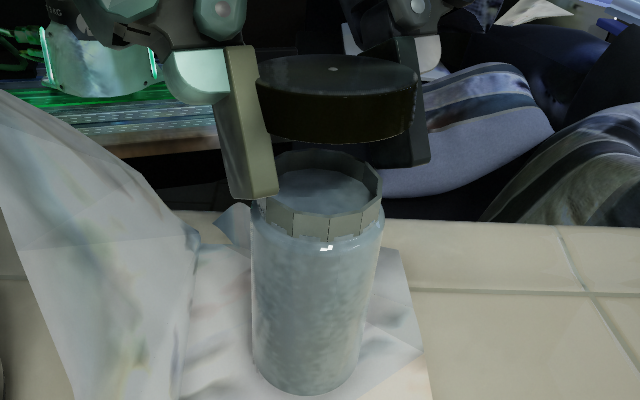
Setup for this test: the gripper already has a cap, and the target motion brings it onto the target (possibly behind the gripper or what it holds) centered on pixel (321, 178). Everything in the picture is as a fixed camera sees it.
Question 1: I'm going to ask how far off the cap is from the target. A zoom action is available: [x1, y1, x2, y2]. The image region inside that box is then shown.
[210, 40, 440, 270]
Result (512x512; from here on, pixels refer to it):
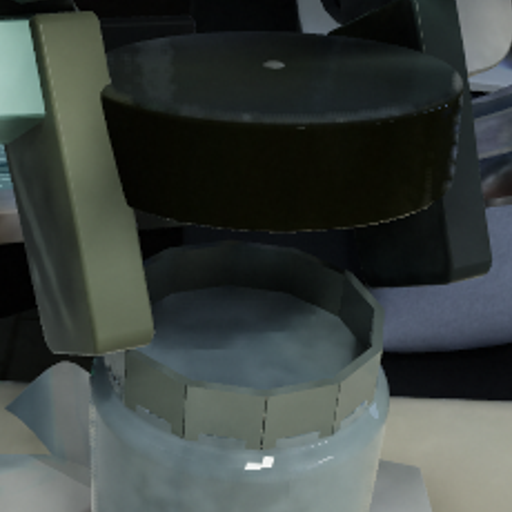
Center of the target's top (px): (247, 309)
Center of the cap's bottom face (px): (270, 167)
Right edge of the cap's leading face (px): (451, 173)
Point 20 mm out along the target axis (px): (259, 175)
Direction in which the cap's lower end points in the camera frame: [-0.02, 0.88, 0.47]
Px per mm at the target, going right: 7.4
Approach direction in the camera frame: [-0.07, 0.81, 0.58]
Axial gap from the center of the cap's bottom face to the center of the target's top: 21.8 mm
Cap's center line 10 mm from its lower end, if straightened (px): (278, 89)
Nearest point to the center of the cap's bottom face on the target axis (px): (260, 162)
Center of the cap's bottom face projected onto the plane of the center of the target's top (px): (256, 315)

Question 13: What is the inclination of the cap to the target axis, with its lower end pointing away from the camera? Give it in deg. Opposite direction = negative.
-7

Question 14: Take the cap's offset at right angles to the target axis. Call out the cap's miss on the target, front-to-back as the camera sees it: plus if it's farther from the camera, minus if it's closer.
-1.4 mm

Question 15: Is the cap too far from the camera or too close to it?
Too close to the camera, by 1.4 mm.

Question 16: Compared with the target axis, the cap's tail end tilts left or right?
Left

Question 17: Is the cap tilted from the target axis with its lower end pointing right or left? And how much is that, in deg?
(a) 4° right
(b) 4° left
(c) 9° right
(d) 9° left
a
